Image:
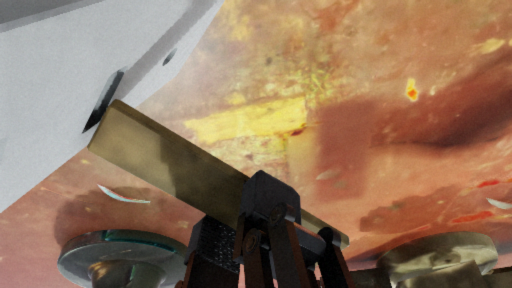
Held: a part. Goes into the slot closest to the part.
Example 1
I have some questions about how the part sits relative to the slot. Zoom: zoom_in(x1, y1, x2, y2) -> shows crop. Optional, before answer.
zoom_in(40, 8, 320, 288)
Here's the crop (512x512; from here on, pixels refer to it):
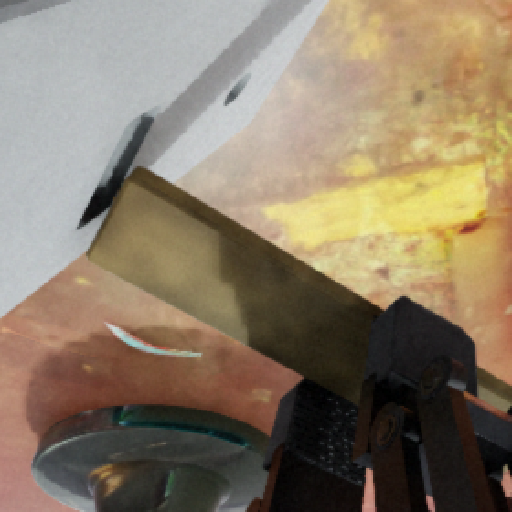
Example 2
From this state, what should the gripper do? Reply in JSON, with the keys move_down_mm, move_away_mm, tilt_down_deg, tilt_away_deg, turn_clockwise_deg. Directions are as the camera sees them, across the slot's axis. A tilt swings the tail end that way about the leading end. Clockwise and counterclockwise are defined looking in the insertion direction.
{"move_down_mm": -6.3, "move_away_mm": -3.9, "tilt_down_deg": 8, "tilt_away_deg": -8, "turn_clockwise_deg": -3}
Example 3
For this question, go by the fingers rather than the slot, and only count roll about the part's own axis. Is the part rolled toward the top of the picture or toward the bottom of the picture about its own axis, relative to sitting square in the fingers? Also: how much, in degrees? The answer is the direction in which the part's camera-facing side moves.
Up, 2.0°
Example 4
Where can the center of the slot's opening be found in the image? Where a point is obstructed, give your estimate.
(117, 170)
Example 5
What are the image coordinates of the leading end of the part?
(108, 212)
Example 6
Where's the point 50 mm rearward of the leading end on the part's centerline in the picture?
(352, 349)
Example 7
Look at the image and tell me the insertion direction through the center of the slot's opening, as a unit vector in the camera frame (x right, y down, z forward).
[-0.77, -0.63, -0.13]
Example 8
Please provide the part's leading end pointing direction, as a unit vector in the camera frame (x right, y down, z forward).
[-0.81, -0.51, -0.30]
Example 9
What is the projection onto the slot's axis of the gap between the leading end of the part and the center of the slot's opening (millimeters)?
3 mm
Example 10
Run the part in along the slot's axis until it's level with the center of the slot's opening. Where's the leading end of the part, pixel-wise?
(95, 202)
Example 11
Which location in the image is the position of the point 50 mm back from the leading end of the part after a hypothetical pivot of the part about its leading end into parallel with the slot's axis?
(337, 389)
